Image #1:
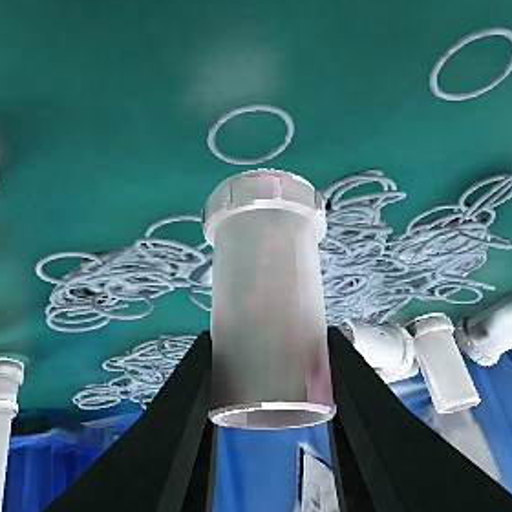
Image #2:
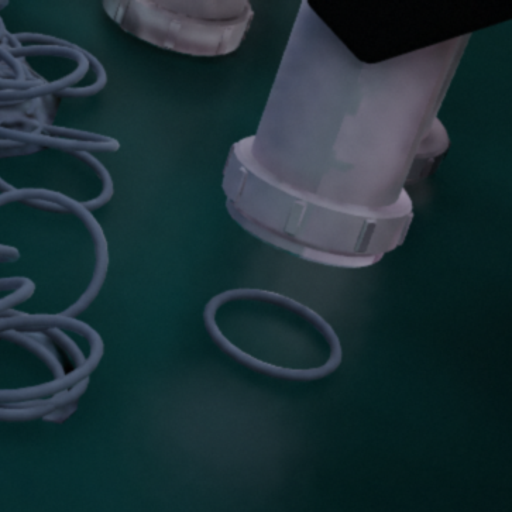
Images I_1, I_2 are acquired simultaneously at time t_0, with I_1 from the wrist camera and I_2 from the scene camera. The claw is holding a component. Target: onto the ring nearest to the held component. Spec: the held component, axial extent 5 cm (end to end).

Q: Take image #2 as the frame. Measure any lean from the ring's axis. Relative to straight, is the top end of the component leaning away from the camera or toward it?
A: It leans 9 degrees away from the camera.
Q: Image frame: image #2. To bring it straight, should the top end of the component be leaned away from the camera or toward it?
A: Lean it 9 degrees toward the camera.
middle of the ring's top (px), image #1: (251, 138)
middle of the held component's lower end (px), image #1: (263, 198)
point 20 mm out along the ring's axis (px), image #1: (265, 197)
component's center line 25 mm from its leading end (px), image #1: (267, 292)
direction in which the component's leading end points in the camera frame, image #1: [-0.02, -0.80, 0.60]
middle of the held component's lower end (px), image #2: (303, 231)
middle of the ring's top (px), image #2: (274, 329)
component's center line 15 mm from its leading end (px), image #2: (334, 146)
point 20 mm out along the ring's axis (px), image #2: (314, 231)
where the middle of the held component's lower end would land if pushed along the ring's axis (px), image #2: (265, 325)
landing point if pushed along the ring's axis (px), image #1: (250, 142)
